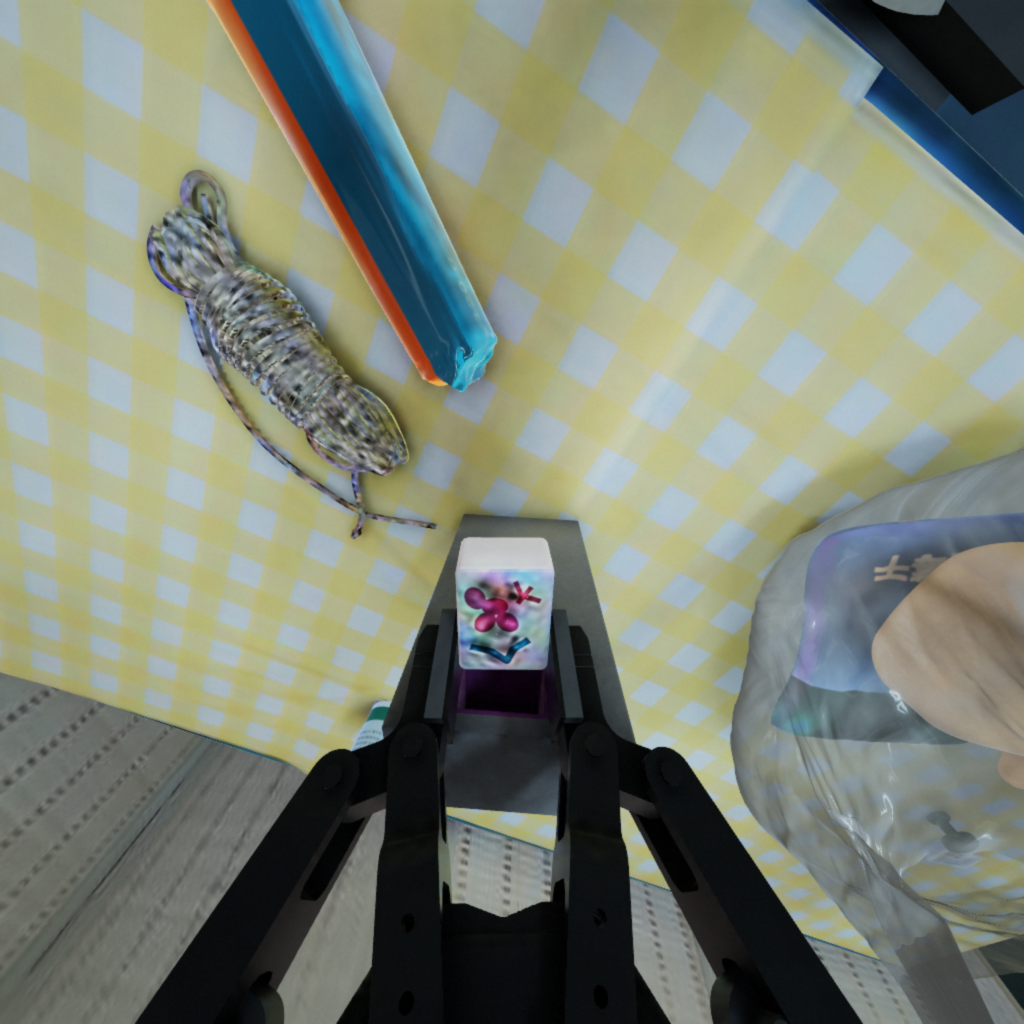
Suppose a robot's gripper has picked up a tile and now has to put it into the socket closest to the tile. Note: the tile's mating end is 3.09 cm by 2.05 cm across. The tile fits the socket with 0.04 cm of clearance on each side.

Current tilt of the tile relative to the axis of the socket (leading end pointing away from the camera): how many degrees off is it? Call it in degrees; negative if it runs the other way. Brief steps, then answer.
If it were straight, the tile would be seen about 43° from end-on
It's seen about 43° from end-on
Its tail end leans 43 - 43 = 0°
Answer: 0

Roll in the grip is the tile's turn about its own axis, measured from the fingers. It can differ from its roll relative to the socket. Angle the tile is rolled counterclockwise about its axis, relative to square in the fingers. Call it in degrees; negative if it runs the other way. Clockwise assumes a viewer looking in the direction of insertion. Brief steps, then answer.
Across its leading end, its midline runs from (462, 648) to (543, 649)
Square in the fingers, that would run from (462, 648) to (543, 649)
So it's rolled about 0°
Answer: 0

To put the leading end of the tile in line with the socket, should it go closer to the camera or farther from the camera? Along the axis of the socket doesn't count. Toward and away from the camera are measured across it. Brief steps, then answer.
Leading end at (503, 649), socket at (502, 685)
Gap along the axis ≈ 15.0 mm
Pushed straight in, it lands at (501, 677)
Its miss has a component of 8.2 px farther from the camera
Scale that way ≈ 2.24 px/mm
Offset = 8.2 / 2.24 = 3.7 mm
Answer: Closer

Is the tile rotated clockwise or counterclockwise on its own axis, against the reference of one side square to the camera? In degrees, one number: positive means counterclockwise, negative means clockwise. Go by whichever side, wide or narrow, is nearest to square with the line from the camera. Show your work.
Across its leading end, its midline runs from (462, 648) to (543, 649)
Square to the camera, that would run from (462, 647) to (543, 650)
So it's rolled about 2° counterclockwise
Answer: 2

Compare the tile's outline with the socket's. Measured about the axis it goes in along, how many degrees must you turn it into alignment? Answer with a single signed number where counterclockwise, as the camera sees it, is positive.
-4 degrees

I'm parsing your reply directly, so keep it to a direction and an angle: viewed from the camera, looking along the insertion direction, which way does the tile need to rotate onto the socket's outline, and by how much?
clockwise 4°
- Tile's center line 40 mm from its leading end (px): (506, 558)
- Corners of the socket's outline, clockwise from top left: (465, 659), (542, 665), (544, 714), (455, 708)
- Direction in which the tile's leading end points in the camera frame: [-0.04, 0.90, 0.43]
